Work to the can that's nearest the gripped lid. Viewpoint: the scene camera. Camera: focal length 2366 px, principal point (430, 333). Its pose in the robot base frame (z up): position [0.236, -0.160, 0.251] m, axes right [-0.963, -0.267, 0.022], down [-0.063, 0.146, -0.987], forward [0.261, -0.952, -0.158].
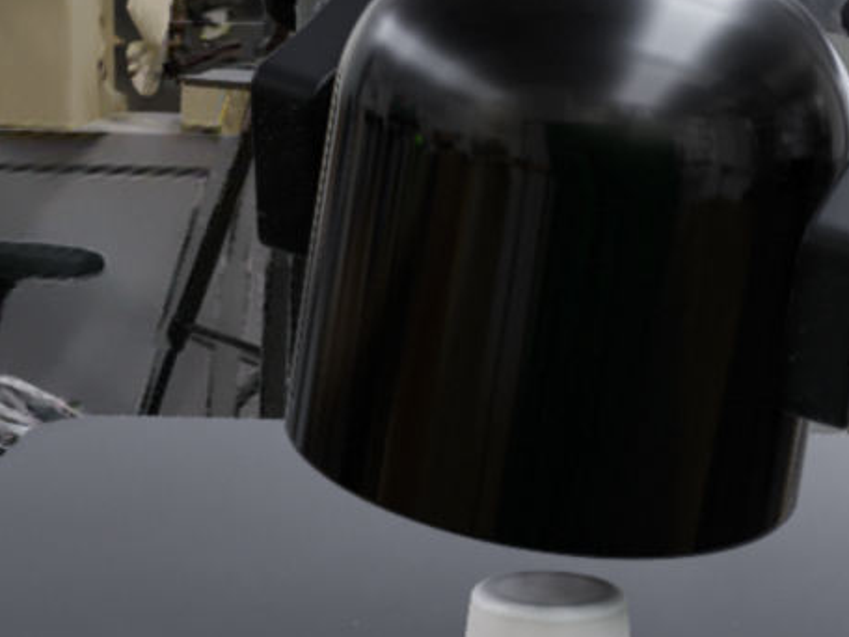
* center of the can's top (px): (549, 587)
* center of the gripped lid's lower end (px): (540, 450)
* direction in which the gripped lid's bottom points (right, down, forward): [-0.14, 0.94, 0.31]
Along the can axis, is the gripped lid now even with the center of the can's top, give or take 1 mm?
no
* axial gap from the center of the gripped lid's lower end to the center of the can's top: 12 mm
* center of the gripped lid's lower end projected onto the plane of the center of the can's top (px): (536, 563)
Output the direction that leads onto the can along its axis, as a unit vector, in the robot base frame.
[0.00, 0.00, -1.00]
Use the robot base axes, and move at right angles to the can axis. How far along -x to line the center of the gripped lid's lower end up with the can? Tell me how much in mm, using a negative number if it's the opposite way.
3
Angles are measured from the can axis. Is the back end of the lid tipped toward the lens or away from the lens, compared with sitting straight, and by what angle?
Toward the lens, 8.9°
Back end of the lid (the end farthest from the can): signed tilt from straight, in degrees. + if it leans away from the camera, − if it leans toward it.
-8.9°
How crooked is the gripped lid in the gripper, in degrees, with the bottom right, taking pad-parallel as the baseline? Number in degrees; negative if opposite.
2.5
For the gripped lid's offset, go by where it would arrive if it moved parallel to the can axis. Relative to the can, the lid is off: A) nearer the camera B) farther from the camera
B
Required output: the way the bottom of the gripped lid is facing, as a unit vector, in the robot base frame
[0.16, -0.12, -0.98]
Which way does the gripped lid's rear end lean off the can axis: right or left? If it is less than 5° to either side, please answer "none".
right
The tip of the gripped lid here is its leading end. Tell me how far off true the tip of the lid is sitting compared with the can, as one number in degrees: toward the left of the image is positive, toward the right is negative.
7.4°
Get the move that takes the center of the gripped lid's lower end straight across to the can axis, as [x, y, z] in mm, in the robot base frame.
[-3.3, 9.1, 0.0]
